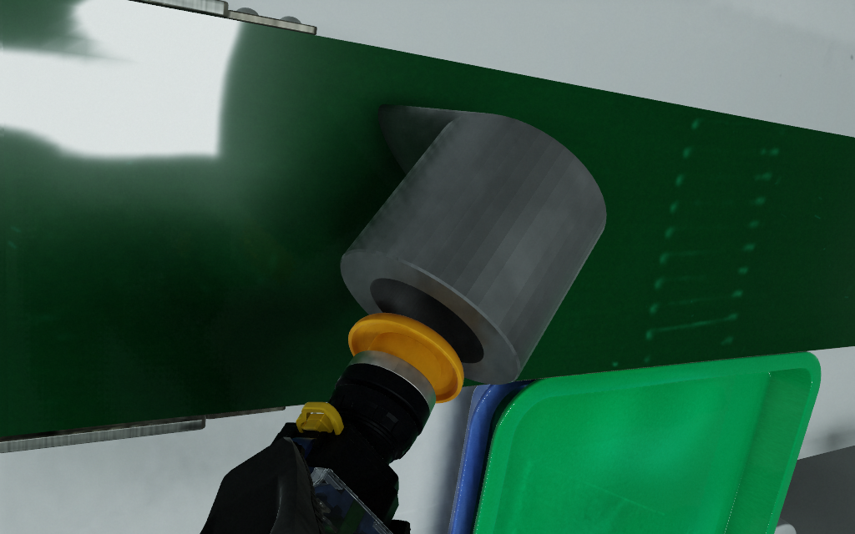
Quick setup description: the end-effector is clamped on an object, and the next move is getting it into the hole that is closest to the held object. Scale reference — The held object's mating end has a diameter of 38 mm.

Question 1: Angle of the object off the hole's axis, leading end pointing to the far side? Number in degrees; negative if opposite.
15
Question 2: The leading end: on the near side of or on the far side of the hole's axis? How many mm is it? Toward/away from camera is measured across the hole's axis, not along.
Far side, 15.3 mm
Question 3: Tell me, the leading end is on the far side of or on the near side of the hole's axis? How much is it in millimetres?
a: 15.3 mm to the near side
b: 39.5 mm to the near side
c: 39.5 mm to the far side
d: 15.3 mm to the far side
d
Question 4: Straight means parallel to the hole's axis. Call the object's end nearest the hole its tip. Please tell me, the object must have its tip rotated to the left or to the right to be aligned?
To the right.
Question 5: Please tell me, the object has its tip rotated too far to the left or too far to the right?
Too far to the left.
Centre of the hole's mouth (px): [425, 322]
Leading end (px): [410, 349]
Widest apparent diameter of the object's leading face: 114 px
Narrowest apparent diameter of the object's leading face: 61 px
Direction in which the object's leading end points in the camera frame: [0.39, -0.67, 0.63]
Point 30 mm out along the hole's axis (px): [366, 408]
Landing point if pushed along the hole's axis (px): [418, 337]
